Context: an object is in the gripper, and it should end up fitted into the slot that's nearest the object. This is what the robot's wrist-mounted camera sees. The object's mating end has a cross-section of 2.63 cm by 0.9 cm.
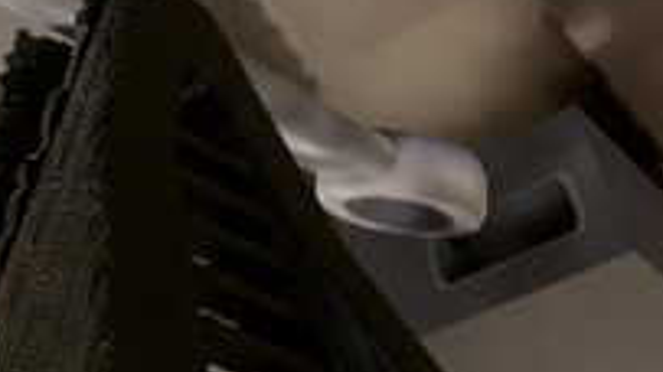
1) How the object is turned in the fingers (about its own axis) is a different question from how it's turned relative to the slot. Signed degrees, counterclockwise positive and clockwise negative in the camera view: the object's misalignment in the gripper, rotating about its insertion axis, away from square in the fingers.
-23°

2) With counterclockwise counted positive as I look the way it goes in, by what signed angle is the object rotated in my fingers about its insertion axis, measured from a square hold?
-23°

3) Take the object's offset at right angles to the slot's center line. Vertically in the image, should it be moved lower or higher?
Higher

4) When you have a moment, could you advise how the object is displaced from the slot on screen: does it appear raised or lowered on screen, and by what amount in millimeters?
Lowered, 3.3 mm

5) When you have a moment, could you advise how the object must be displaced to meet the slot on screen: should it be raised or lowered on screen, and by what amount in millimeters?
Raised, 3.3 mm

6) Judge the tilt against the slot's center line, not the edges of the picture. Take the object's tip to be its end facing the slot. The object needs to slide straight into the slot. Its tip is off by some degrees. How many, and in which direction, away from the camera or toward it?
3 degrees, away from the camera.

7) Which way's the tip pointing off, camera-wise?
Away from the camera.

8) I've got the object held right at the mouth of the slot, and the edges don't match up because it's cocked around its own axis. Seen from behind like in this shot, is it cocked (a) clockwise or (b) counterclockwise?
a

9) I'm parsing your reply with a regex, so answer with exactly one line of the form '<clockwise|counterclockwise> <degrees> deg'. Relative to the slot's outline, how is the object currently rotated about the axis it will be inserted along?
clockwise 21 deg

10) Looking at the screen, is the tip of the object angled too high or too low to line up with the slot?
Too high

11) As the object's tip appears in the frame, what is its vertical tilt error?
Tip tilted up

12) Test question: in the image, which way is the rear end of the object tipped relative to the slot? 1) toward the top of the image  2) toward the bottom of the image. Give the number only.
2
